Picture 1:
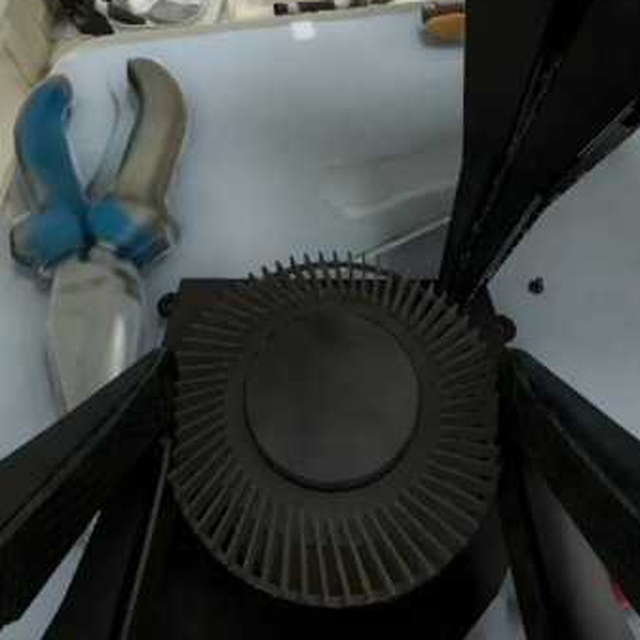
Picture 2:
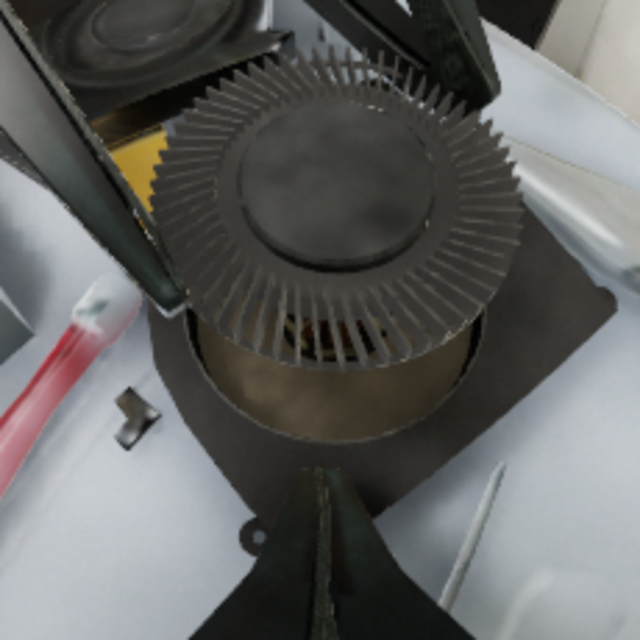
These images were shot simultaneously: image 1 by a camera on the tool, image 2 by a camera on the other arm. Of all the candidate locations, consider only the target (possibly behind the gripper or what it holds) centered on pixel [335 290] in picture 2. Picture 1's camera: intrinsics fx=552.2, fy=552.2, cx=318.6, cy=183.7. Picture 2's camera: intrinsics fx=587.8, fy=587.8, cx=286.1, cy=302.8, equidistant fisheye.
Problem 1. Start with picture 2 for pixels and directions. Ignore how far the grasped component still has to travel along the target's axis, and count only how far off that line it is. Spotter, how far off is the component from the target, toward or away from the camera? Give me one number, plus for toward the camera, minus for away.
-4 mm
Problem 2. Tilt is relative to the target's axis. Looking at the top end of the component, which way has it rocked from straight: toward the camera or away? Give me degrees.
Toward the camera, 2°
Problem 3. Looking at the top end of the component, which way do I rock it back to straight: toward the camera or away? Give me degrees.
Away from the camera, 2°
